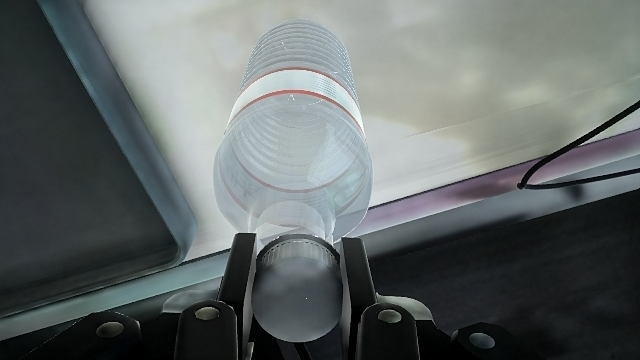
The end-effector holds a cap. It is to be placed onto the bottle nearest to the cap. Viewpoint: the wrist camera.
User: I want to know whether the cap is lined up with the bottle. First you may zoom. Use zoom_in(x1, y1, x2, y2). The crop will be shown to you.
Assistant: zoom_in(210, 180, 380, 350)
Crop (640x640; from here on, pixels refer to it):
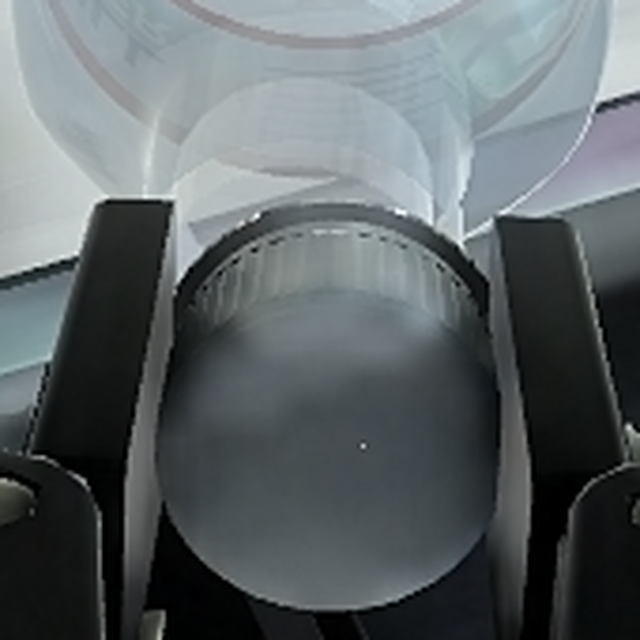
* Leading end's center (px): (333, 359)
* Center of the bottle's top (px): (298, 281)
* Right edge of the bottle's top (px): (436, 287)
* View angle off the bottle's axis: 36.3°
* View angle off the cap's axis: 25.3°
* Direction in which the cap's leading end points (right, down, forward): [-0.03, -0.27, 0.96]
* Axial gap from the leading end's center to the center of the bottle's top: 6.9 mm
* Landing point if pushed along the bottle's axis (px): (335, 305)
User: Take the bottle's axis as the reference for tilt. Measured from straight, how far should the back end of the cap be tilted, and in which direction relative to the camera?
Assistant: 13.0°, away from the camera
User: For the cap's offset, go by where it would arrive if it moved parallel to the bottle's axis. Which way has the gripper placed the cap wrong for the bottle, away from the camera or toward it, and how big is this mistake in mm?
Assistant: Away from the camera, 2.2 mm.
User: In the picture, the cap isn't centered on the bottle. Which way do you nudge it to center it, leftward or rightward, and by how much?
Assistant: Leftward, 3.1 mm
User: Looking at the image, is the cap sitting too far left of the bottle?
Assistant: No
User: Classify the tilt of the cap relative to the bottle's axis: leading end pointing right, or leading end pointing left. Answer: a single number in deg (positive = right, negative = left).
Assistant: -0.3
